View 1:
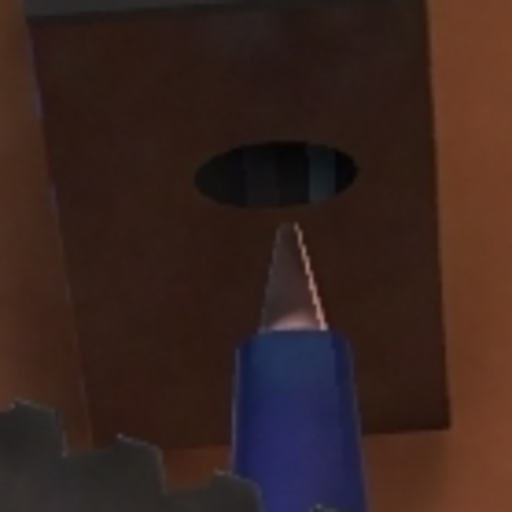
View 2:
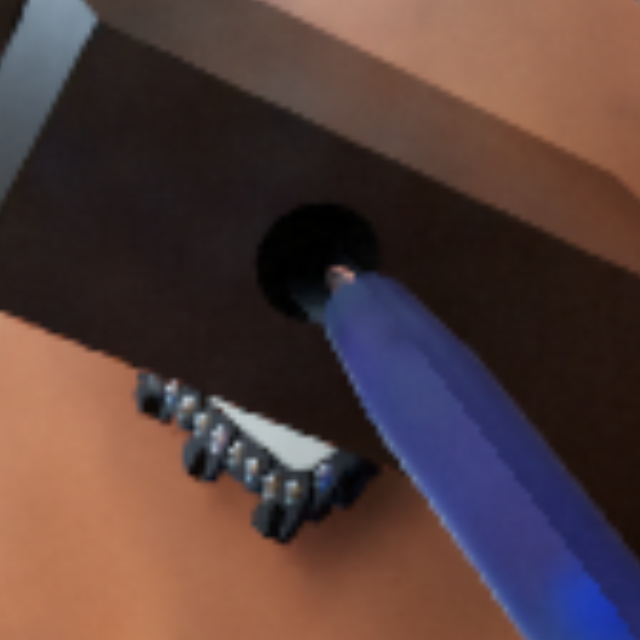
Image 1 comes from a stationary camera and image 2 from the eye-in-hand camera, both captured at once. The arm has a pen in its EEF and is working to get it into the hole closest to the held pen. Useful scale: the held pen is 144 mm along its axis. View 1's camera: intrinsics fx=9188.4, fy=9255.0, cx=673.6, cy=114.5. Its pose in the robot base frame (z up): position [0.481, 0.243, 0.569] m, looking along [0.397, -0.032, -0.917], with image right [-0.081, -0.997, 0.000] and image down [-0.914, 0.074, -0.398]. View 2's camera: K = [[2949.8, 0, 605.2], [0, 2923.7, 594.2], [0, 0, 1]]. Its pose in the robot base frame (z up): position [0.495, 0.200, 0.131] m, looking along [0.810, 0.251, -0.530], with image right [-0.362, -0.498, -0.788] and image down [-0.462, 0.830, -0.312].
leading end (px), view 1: (288, 225)
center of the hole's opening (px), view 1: (276, 175)
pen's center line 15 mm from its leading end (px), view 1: (299, 451)
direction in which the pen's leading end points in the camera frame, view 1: [-0.06, -0.94, 0.34]
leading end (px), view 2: (333, 272)
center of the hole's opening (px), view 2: (318, 262)
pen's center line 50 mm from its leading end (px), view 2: (579, 573)
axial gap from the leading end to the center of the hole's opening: 3.5 mm
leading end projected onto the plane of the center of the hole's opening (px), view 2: (321, 256)
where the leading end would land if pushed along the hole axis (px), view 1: (284, 174)
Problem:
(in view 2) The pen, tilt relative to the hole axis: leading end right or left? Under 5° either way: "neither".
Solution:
neither
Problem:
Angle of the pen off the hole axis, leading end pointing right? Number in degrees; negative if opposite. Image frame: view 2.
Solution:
-3
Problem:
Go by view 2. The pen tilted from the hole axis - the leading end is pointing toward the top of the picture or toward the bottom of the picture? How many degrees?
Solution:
up, 3°
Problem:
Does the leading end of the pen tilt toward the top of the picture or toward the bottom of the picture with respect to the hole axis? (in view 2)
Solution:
up
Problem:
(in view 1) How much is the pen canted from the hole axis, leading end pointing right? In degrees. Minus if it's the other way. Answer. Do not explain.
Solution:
+1
